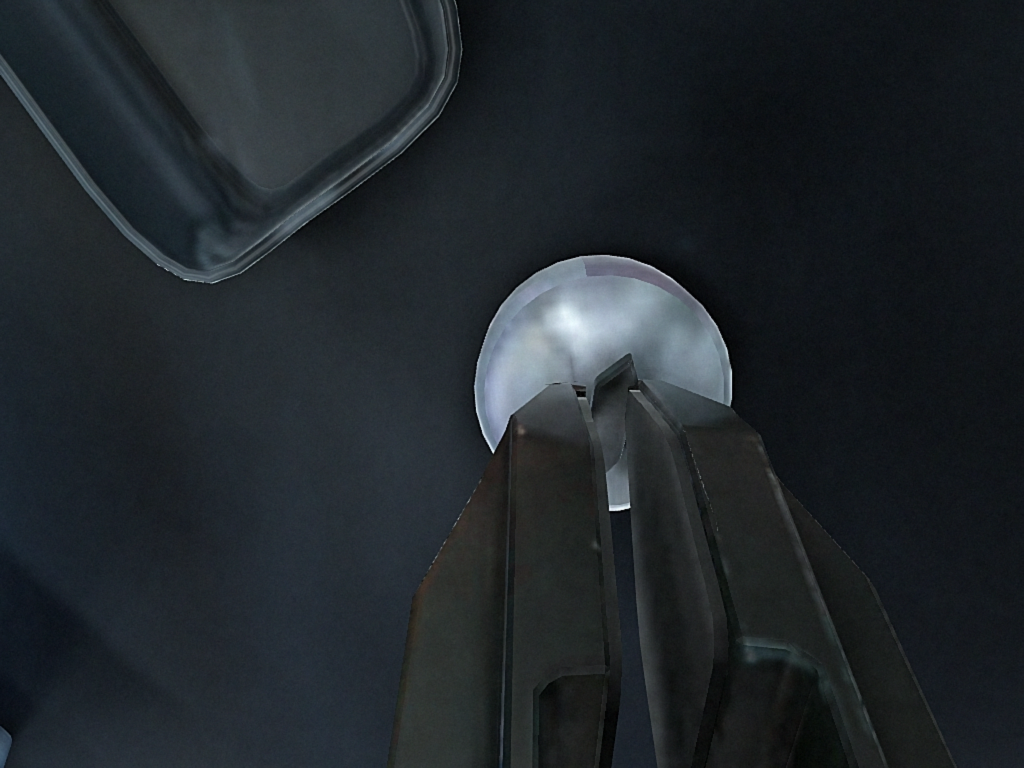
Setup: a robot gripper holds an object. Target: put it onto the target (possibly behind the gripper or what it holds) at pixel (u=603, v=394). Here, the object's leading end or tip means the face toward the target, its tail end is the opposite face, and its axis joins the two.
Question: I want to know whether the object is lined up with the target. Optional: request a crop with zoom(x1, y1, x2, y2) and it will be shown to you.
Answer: zoom(410, 150, 860, 600)
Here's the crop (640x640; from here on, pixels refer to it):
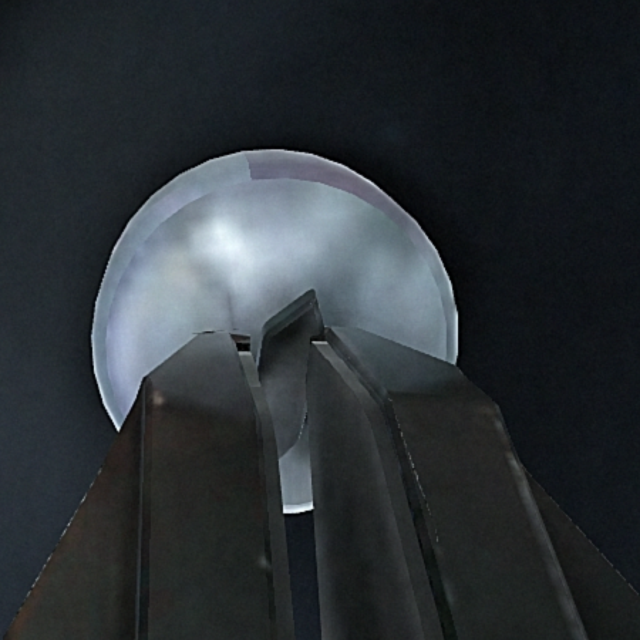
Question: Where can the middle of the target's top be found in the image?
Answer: (275, 348)
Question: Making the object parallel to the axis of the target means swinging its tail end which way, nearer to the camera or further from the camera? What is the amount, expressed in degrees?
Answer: nearer, 16°
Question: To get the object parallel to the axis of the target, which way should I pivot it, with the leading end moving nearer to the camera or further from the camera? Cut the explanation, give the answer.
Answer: further
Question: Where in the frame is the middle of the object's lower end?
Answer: (284, 375)
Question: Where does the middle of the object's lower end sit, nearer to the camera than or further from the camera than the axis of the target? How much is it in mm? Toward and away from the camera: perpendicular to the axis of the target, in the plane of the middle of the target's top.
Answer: further, 1 mm
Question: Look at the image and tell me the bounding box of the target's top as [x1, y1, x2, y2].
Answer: [96, 168, 456, 514]
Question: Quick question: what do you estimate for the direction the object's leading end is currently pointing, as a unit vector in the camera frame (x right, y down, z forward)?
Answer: [0.02, -0.52, 0.85]
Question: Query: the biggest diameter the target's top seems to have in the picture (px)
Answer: 362 px
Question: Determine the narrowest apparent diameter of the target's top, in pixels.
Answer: 345 px
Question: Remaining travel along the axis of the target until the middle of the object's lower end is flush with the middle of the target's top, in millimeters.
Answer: 8 mm
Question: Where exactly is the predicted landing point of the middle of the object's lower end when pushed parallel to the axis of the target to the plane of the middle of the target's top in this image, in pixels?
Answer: (277, 353)
